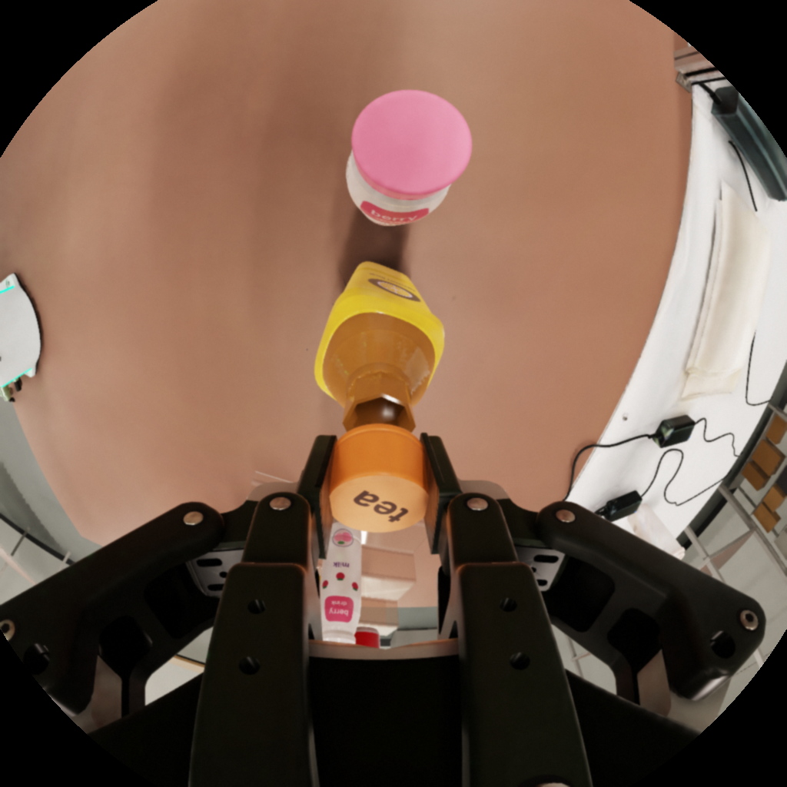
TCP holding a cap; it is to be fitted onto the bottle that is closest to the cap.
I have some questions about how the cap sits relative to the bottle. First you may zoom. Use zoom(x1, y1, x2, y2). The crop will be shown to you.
zoom(270, 380, 460, 570)
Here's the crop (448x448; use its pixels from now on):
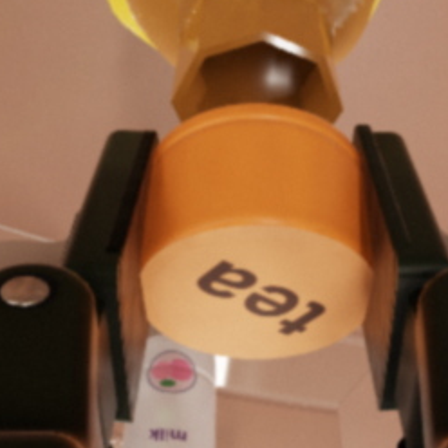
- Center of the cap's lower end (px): (255, 180)
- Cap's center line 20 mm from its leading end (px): (256, 296)
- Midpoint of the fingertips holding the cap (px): (255, 190)
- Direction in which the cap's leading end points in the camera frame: [-0.04, -0.58, 0.81]
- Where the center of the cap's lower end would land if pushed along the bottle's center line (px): (254, 136)

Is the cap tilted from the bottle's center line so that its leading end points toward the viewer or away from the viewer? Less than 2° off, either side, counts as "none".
Toward

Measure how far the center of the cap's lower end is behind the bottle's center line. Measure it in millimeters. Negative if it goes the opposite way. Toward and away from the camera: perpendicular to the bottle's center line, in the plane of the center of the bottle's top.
5.8

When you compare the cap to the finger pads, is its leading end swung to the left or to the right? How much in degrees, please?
0°
